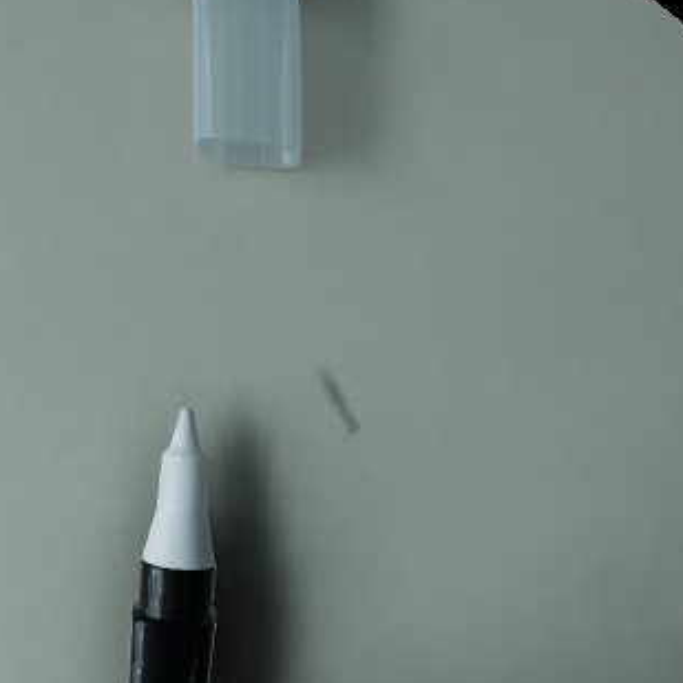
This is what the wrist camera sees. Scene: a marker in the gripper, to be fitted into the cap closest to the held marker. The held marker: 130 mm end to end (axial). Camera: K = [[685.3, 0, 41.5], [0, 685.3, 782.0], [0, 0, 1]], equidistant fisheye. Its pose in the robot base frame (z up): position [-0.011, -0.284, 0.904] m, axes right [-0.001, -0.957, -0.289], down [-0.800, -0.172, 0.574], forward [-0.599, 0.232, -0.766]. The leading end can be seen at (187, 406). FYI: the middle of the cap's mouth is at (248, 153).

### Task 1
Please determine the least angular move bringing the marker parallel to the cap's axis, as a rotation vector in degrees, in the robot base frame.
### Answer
[0, -4, -1]
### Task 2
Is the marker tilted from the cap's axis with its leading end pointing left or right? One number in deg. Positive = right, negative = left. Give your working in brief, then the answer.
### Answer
Leading end at (187, 406)
30 mm back along its center line: (170, 662)
If it were straight, that would be at (167, 655)
The difference has a component of 4.8 px right
At about 8.28 px/mm, that's 4.8 / 8.28 = 0.6 mm
Its tail end leans asin(0.6 / 30) = 1° that way, so its leading end points left
Answer: -1
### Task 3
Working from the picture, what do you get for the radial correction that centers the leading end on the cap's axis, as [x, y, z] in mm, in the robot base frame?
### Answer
[0.0, -5.1, 0.2]
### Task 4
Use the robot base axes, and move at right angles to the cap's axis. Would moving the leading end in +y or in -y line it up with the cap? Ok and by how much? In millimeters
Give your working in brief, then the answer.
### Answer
Move right ≈ 5.1 mm, along [0.00, -1.00, -0.06]
Move away from the camera ≈ -0.5 mm, along [0.01, 0.06, -1.00]
y: 5.1 × -1.0 + -0.5 × 0.06 = -5.1 mm
Answer: -y, 5.1 mm
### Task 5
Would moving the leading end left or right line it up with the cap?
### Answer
Right
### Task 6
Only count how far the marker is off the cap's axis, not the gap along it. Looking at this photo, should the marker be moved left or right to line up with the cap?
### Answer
It should be moved right.
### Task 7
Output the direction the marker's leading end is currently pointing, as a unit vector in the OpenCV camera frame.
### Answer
[0.00, -0.84, -0.55]
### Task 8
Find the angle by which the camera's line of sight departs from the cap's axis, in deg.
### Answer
74°
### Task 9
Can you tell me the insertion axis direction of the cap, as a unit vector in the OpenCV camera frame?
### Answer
[0.00, -0.80, -0.61]
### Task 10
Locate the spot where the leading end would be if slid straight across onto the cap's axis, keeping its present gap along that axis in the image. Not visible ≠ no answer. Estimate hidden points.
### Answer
(236, 412)
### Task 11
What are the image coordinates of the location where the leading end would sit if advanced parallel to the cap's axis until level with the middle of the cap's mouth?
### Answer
(196, 150)
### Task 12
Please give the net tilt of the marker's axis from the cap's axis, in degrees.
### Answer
4°
